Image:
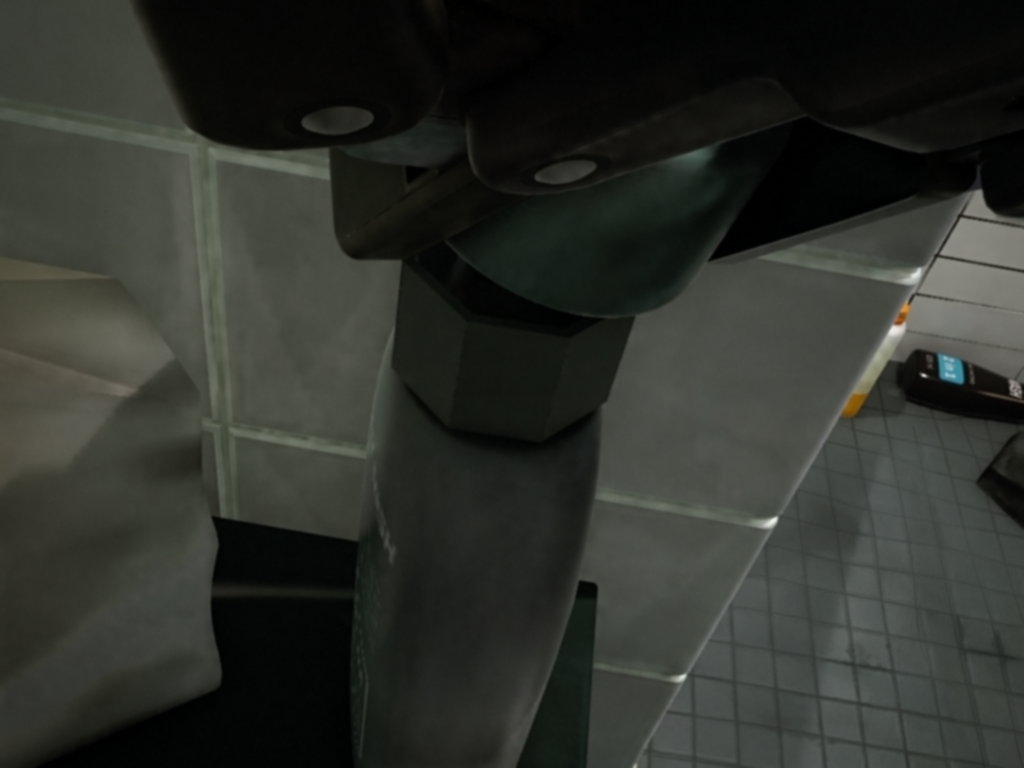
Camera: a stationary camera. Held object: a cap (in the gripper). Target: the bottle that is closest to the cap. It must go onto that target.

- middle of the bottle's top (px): (524, 246)
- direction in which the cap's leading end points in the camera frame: [-0.35, 0.63, 0.70]
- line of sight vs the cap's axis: 55 degrees
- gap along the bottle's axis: 11 mm
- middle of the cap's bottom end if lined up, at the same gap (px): (539, 174)
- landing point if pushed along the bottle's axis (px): (534, 278)

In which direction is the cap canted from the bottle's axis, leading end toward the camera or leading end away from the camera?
toward

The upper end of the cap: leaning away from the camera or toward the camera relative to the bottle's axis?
away

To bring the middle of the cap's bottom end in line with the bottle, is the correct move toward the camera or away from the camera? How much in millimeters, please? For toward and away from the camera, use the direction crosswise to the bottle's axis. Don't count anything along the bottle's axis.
away, 5 mm

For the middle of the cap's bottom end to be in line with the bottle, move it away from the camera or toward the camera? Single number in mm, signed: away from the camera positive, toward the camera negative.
5

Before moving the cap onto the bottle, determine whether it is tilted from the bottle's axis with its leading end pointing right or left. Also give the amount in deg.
left, 12 degrees

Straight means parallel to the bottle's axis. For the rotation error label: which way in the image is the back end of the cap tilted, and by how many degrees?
Right, 12°
